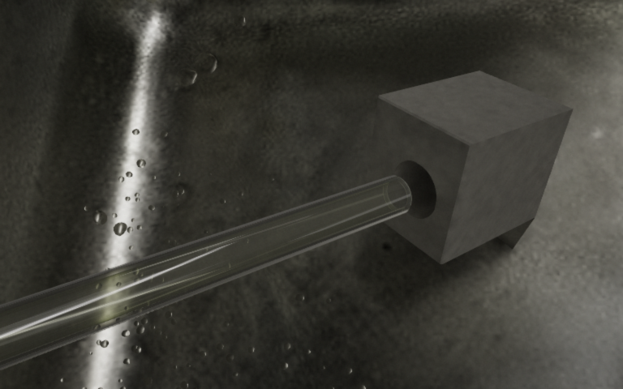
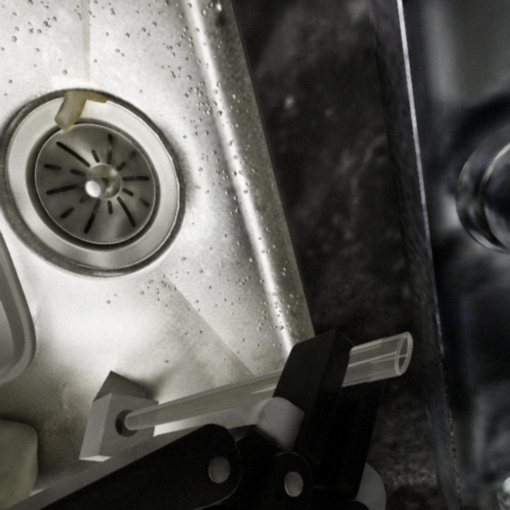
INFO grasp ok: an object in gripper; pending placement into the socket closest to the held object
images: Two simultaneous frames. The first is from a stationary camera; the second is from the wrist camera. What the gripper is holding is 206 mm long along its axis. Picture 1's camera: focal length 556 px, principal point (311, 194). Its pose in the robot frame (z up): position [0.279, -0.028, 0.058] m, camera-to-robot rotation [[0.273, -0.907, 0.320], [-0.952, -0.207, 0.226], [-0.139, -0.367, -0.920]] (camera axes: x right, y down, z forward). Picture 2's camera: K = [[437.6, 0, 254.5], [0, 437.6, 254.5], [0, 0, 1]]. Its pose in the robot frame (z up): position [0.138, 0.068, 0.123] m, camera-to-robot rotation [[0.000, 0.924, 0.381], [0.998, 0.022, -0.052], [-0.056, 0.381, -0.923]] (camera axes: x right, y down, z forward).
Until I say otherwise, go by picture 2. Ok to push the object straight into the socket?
Yes. It's lined up and straight, so push it straight in.
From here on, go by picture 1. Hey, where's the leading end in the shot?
(398, 194)
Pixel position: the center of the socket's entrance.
(413, 189)
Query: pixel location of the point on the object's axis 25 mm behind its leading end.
(322, 221)
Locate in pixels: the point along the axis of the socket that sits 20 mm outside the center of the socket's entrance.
(355, 212)
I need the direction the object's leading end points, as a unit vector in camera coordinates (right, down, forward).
[0.80, -0.26, 0.54]
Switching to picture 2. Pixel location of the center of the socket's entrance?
(127, 423)
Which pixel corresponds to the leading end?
(132, 421)
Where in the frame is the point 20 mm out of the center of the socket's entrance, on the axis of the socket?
(139, 419)
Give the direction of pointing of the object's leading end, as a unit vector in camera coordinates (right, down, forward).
[-0.56, 0.37, 0.74]
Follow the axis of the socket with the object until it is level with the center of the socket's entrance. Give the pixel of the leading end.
(130, 422)
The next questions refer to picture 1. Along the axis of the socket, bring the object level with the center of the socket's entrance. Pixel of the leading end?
(409, 190)
